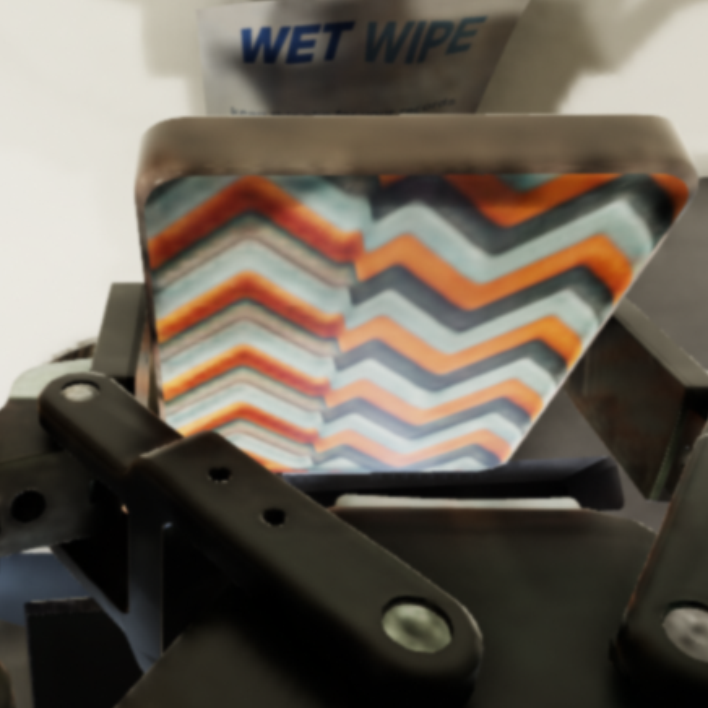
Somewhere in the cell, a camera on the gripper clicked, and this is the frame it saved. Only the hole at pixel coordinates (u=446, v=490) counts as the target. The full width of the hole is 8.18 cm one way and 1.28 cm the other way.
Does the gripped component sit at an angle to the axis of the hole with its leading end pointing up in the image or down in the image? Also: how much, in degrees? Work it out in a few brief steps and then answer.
Leading end at (332, 451)
50 mm back along its center line: (363, 340)
If it were straight, that would be at (341, 404)
The difference has a component of 65.5 px up in the image
At about 5.1 px/mm, that's 65.5 / 5.1 = 12.8 mm
Its back end leans asin(12.8 / 50) = 15° that way, so its leading end points down in the image
So: 15° down

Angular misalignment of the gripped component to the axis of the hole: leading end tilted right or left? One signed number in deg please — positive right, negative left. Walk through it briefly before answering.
Leading end at (332, 451)
50 mm back along its center line: (363, 340)
If it were straight, that would be at (341, 404)
The difference has a component of 26.9 px right
At about 5.33 px/mm, that's 26.9 / 5.33 = 5.0 mm
Its back end leans asin(5.0 / 50) = 6° that way, so its leading end points left
So: -6

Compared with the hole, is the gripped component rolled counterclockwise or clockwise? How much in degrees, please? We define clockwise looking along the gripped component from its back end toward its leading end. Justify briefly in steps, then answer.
Across its leading end, its midline runs from (178, 453) to (486, 450)
Matched to the hole, that would run from (178, 454) to (486, 449)
So it's rolled about 0°
So: 0°

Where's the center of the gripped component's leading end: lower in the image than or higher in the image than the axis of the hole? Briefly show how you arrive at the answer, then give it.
Leading end at (332, 451), hole at (446, 490)
Gap along the axis ≈ 5.5 mm
Pushed straight in, it lands at (332, 455)
Its miss has a component of 36.7 px up in the image
Scale that way ≈ 4.09 px/mm
Offset = 36.7 / 4.09 = 9.0 mm
So: higher
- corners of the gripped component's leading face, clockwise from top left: (178, 430), (481, 428), (491, 473), (177, 476)
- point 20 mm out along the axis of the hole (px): (461, 478)
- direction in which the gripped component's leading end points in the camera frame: [-0.01, 0.56, 0.83]
